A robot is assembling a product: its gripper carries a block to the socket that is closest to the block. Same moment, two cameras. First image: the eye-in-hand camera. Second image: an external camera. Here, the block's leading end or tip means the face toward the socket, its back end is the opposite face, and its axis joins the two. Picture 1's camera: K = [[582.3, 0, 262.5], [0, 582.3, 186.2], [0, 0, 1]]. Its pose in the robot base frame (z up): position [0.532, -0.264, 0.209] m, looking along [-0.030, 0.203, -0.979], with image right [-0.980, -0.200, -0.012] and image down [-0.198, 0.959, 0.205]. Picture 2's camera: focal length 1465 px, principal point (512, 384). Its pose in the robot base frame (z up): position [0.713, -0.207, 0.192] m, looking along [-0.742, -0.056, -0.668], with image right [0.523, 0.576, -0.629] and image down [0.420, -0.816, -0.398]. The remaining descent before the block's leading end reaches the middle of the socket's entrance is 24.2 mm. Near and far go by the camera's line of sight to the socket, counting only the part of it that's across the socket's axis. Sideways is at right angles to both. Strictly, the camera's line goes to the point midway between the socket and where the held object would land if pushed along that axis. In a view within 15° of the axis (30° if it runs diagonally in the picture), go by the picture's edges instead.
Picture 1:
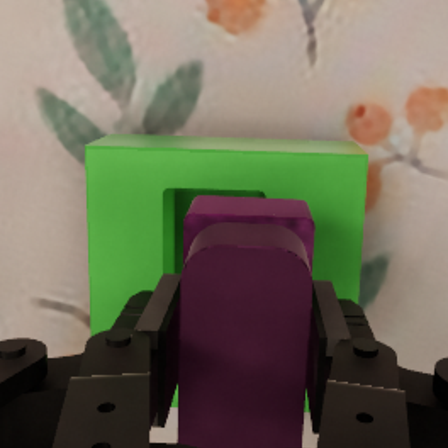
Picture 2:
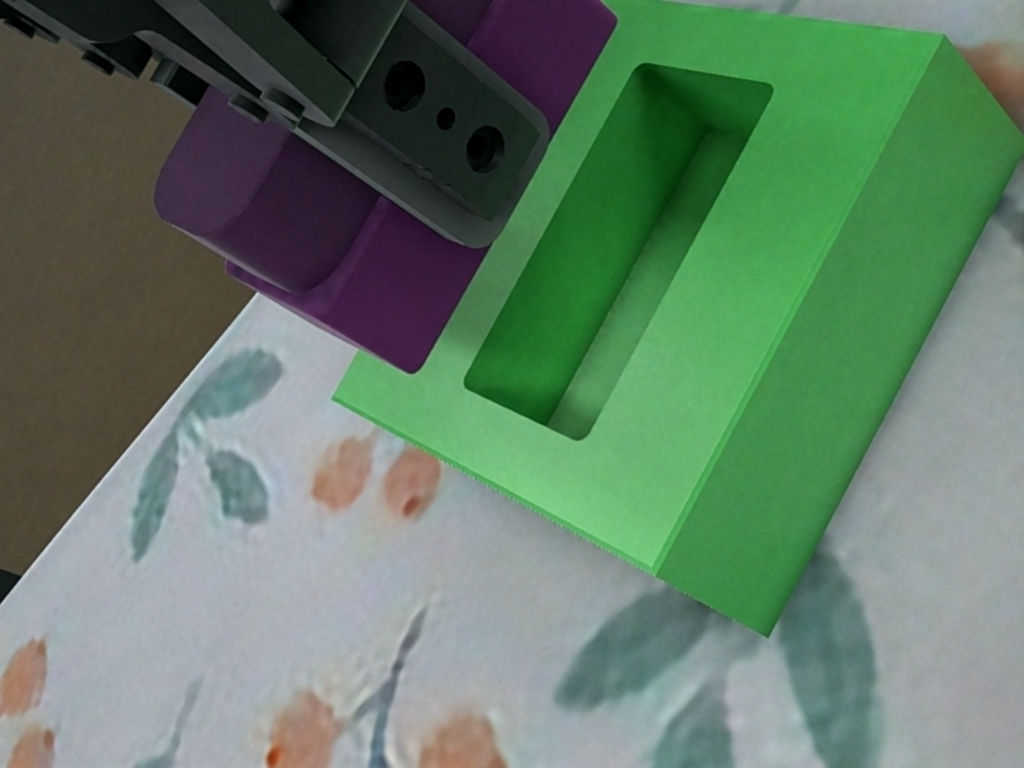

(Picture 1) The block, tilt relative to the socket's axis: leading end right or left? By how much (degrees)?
left, 1.1 degrees
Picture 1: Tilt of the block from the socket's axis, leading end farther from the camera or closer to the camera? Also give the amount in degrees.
closer, 0.1 degrees
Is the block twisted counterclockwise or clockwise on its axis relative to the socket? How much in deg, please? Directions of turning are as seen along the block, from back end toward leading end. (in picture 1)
clockwise, 0.9 degrees
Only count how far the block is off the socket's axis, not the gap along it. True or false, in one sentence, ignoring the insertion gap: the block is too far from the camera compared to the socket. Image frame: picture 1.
False, it is not too far from the camera.
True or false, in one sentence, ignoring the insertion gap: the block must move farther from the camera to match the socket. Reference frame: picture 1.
True, it must move farther from the camera.
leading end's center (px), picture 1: (246, 306)
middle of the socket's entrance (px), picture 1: (212, 286)
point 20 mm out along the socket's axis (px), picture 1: (206, 311)
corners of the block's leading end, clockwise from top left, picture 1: (192, 194), (308, 199), (295, 408), (188, 404)
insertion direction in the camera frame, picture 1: [0.01, -0.20, 0.98]
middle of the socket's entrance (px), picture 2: (612, 241)
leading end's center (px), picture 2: (461, 177)
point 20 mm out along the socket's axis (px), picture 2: (536, 181)
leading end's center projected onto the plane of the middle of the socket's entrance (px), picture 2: (555, 248)
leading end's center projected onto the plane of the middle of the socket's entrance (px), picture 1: (249, 275)
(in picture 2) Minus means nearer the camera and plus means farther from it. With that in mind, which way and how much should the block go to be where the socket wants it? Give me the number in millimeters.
-10.4 mm
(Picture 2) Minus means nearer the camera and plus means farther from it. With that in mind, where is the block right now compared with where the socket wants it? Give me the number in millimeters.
+10.4 mm
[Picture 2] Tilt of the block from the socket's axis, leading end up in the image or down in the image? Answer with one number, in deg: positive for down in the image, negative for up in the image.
0.0
